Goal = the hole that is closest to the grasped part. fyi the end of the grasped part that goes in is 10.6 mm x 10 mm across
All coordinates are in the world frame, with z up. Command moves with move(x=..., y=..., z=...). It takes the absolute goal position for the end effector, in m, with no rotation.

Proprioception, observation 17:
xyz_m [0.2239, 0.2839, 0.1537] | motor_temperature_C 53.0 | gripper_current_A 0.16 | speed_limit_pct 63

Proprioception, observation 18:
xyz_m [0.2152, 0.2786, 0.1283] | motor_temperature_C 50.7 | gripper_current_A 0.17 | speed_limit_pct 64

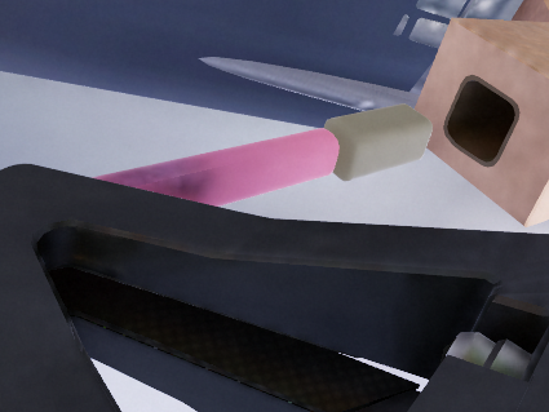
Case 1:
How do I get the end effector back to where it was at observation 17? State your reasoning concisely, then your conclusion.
Now at [0.2152, 0.2786, 0.1283]
Move by [0.0087, 0.0053, 0.0254]
x: 0.2152 + 0.0087 = 0.2239
y: 0.2786 + 0.0053 = 0.2839
z: 0.1283 + 0.0254 = 0.1537
Answer: move(x=0.2239, y=0.2839, z=0.1537)

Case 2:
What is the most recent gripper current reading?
0.17 A
